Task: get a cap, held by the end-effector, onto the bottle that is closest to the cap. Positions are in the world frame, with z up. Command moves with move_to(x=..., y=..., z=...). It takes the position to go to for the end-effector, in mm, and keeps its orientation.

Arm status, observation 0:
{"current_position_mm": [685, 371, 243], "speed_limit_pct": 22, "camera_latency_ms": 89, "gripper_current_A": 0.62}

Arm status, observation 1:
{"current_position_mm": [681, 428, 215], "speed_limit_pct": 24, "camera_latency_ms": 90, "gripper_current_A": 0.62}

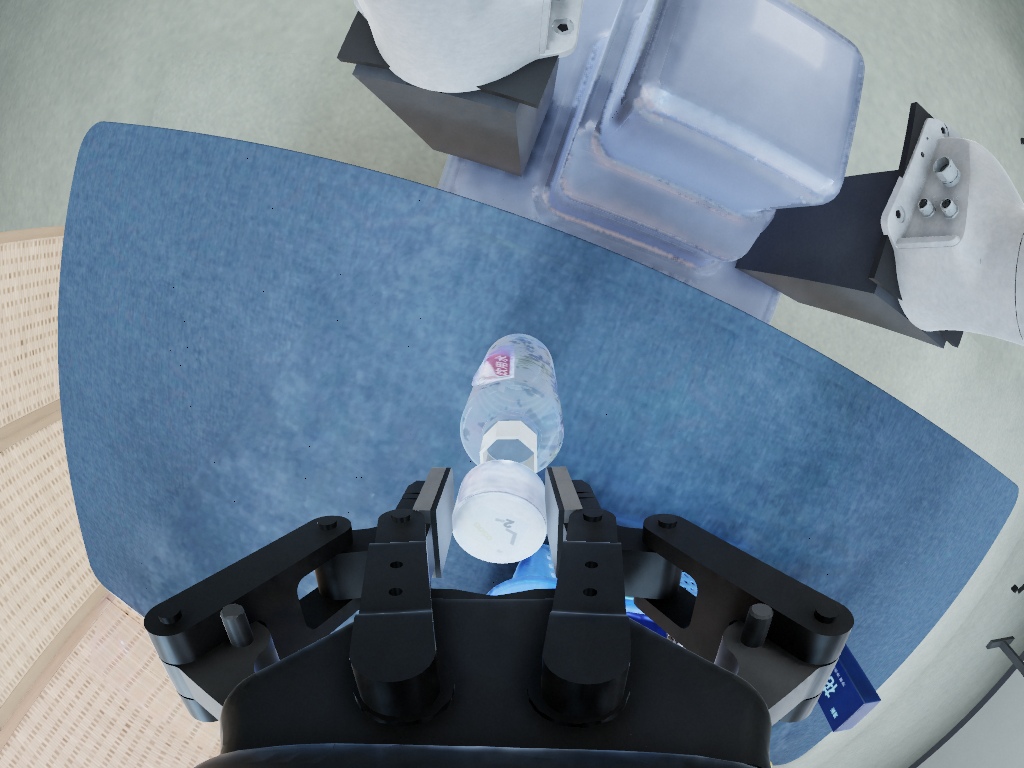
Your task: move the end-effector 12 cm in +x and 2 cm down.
move_to(x=801, y=428, z=195)

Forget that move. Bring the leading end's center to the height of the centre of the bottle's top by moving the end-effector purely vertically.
move_to(x=681, y=428, z=181)
